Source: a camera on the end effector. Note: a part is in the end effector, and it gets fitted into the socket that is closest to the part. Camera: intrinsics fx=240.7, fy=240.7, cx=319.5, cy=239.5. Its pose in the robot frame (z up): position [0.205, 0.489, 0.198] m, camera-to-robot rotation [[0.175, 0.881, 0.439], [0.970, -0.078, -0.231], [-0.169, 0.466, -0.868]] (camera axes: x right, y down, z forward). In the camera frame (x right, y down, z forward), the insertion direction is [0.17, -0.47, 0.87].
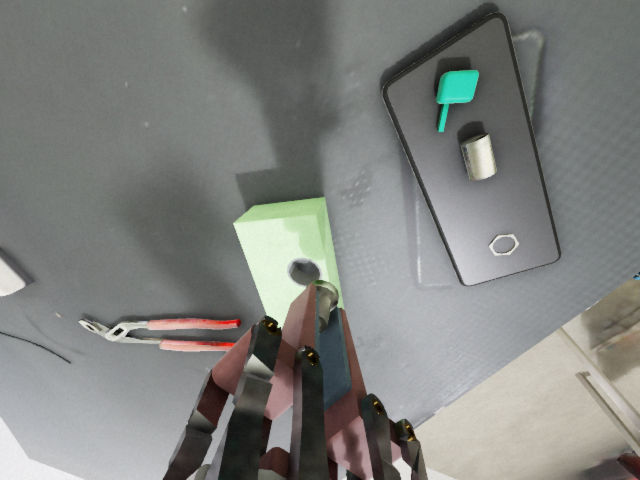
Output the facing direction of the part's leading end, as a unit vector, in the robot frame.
[0.01, 0.02, -1.00]

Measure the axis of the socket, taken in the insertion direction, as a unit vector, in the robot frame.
[0.00, 0.00, -1.00]

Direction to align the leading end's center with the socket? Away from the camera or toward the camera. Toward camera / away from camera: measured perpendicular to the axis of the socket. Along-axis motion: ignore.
Away

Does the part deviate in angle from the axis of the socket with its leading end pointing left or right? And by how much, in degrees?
Right, 1°

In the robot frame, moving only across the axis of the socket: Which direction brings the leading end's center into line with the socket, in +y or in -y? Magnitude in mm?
-y, 20.0 mm

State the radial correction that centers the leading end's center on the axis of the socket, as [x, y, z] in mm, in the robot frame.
[1.6, -20.0, 0.0]
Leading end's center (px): (322, 293)
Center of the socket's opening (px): (304, 273)
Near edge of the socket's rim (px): (308, 260)
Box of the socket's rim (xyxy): [289, 259, 319, 285]
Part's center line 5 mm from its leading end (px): (320, 298)
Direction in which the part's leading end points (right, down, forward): [0.19, -0.46, 0.87]
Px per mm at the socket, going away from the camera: 1.0
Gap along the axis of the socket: 28.7 mm
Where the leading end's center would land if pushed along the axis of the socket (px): (327, 270)
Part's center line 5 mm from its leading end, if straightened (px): (320, 298)
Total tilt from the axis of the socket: 1°
